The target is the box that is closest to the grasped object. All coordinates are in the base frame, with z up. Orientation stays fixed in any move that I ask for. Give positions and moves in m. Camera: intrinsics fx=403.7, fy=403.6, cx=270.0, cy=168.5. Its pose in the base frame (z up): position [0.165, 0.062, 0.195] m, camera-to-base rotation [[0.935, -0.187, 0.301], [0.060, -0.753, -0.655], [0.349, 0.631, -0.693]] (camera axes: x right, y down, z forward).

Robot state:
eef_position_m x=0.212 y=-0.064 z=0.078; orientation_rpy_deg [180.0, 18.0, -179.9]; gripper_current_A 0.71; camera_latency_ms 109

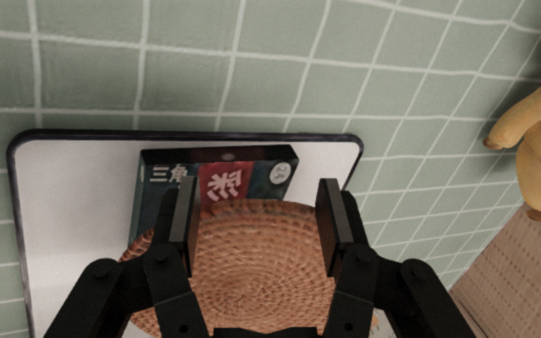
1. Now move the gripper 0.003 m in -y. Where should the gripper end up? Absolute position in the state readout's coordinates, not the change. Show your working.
Now at x=0.212 y=-0.064 z=0.078
Move by x=0.000 y=-0.003 z=0.000
x: 0.212 + 0.000 = 0.212
y: -0.064 - 0.003 = -0.067
z: 0.078 + 0.000 = 0.078
Final answer: x=0.212 y=-0.067 z=0.078
